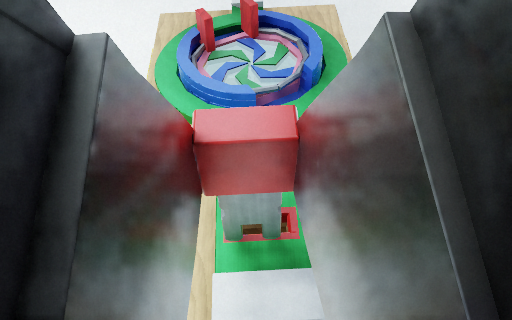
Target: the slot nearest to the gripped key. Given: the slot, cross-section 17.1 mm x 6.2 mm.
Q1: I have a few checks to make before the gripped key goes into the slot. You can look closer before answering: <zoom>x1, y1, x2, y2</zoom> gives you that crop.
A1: <zoom>100, 30, 390, 320</zoom>
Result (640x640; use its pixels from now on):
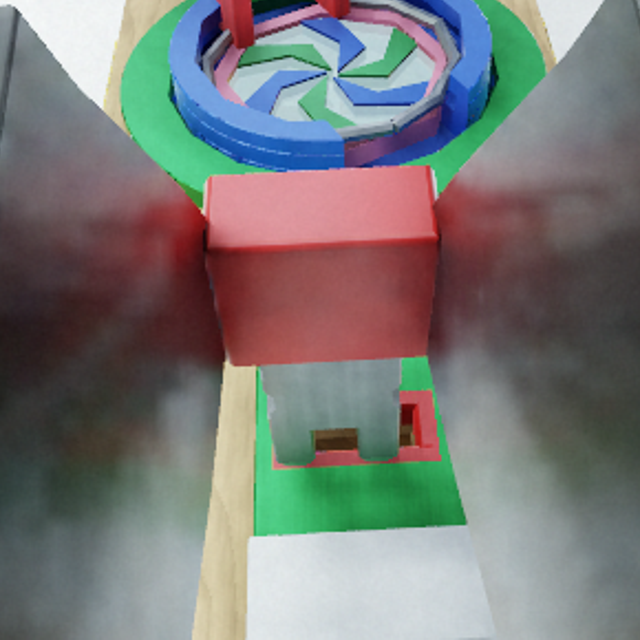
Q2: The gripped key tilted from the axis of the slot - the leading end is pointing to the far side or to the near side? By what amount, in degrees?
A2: far side, 7 degrees
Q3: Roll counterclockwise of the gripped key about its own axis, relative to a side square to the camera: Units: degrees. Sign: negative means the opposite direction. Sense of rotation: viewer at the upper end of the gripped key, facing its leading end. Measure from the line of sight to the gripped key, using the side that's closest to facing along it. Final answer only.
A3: -1
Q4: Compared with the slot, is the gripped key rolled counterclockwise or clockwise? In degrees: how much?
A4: 0 degrees
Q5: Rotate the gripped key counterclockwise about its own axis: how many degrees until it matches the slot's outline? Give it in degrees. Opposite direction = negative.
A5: 0
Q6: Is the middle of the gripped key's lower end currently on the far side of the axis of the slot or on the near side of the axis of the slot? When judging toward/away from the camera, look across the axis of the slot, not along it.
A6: near side
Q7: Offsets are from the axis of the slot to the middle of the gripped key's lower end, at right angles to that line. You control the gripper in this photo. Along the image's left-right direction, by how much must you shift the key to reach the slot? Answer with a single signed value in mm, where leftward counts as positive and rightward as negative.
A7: -3 mm
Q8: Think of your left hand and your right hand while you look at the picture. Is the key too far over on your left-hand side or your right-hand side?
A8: It's too far over on the left-hand side.
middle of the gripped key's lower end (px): [337, 456]
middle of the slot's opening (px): [354, 428]
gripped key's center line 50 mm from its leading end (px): [321, 218]
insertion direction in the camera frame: [0.03, 0.68, 0.74]
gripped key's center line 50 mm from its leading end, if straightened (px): [317, 173]
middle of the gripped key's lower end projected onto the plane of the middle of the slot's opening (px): [337, 466]
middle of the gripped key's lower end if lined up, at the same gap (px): [353, 418]
